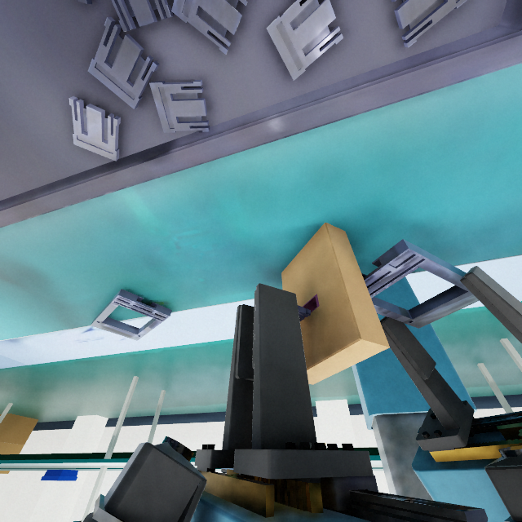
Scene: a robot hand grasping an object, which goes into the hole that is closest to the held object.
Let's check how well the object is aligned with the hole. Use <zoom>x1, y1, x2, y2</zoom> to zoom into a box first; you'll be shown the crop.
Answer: <zoom>270, 260, 370, 360</zoom>
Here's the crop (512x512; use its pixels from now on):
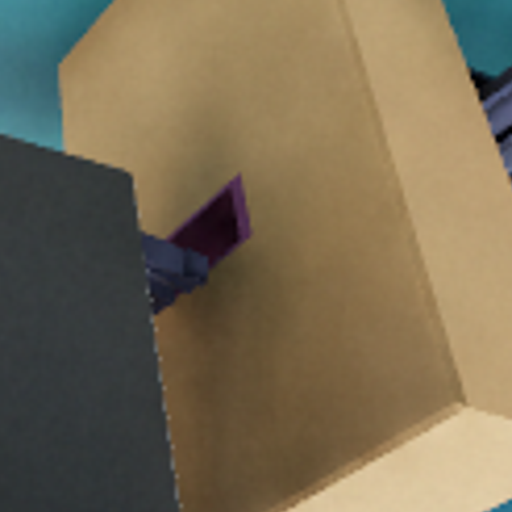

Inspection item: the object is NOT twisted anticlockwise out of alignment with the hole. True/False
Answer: True

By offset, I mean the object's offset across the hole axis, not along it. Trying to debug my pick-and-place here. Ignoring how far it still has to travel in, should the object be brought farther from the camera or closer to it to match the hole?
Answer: Farther

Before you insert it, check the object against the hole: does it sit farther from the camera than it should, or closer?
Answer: Closer

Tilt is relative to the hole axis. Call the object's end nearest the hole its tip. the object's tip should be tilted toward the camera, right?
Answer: no

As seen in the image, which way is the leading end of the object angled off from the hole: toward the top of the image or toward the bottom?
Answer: bottom

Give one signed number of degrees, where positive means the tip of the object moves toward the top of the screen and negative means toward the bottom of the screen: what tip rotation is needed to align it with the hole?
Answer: 6
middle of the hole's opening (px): x=181, y=258
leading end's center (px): x=162, y=298
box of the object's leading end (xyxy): [119, 257, 208, 337]
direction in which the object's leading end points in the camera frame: [0.87, 0.42, 0.25]
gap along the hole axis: 2.5 mm
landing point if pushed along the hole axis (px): x=179, y=303
